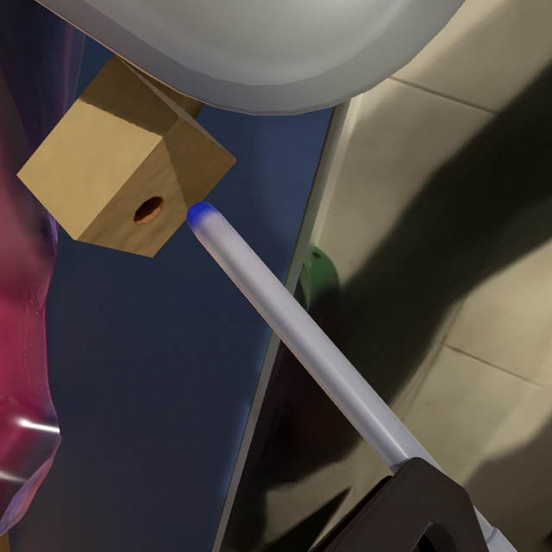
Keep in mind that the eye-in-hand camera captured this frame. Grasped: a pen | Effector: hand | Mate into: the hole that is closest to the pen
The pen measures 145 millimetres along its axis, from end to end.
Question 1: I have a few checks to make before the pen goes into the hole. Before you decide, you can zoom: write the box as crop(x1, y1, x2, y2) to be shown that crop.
crop(140, 140, 330, 330)
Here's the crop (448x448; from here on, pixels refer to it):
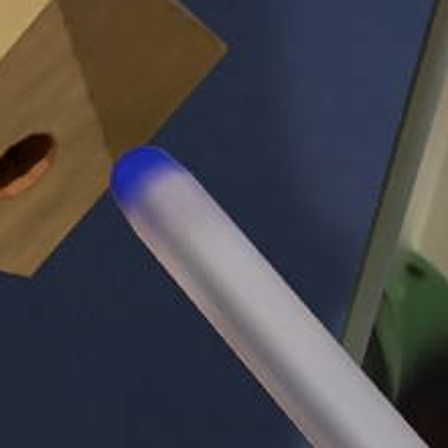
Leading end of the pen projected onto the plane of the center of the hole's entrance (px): [79, 112]
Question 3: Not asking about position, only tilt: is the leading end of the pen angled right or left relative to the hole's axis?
Right
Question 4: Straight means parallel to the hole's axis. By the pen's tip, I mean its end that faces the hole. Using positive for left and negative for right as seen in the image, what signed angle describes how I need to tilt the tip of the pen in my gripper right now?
4°
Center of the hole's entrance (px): [21, 166]
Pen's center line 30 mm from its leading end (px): [297, 361]
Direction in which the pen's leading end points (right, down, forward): [-0.63, -0.73, 0.27]
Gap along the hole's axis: 9 mm
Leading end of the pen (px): [129, 163]
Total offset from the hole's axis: 9 mm
